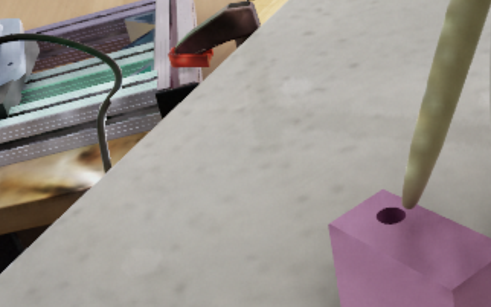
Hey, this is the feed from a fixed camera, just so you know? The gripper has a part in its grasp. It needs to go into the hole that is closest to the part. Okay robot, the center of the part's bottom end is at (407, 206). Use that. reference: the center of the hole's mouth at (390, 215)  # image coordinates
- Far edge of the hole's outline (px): (390, 207)
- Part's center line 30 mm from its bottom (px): (448, 73)
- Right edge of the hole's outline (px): (406, 214)
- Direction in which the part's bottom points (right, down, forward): [0.04, 0.69, 0.72]
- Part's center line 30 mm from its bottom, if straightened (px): (395, 59)
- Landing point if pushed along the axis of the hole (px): (408, 214)
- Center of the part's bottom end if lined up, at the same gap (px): (390, 207)
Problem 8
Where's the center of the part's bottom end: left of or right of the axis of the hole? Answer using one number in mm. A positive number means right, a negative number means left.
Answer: 3.1
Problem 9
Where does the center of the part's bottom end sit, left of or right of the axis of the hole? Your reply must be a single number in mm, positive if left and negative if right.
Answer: -3.1
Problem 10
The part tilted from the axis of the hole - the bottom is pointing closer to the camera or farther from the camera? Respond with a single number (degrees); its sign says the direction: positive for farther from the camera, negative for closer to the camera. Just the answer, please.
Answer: 9
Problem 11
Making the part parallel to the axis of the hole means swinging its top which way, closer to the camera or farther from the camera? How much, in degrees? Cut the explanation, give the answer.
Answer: Farther, 9°
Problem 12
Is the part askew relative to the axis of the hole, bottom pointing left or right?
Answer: Left
